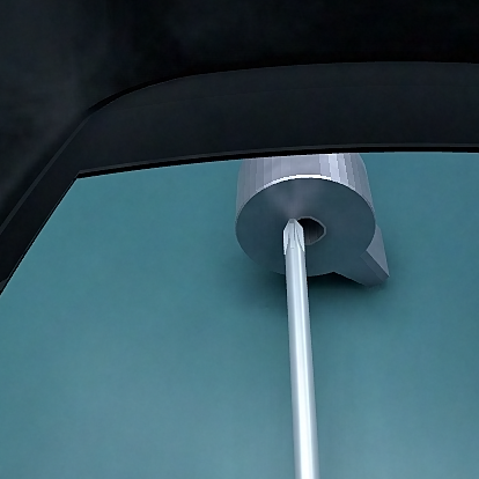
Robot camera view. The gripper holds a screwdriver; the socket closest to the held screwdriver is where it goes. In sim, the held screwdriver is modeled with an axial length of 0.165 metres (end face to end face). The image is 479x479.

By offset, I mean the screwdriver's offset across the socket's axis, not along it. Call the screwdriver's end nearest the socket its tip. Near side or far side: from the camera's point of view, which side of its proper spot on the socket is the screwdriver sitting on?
Near side
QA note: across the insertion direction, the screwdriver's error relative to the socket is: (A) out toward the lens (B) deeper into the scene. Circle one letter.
A
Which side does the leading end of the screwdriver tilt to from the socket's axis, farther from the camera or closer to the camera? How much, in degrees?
Farther, 1°
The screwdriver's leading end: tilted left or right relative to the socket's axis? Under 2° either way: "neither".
neither
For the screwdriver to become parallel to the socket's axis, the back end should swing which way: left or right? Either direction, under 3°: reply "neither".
neither
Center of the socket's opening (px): [305, 231]
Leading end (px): [292, 220]
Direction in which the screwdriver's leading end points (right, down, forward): [-0.02, -0.85, 0.52]
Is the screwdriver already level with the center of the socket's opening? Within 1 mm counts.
Yes
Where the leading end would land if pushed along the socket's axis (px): [292, 219]
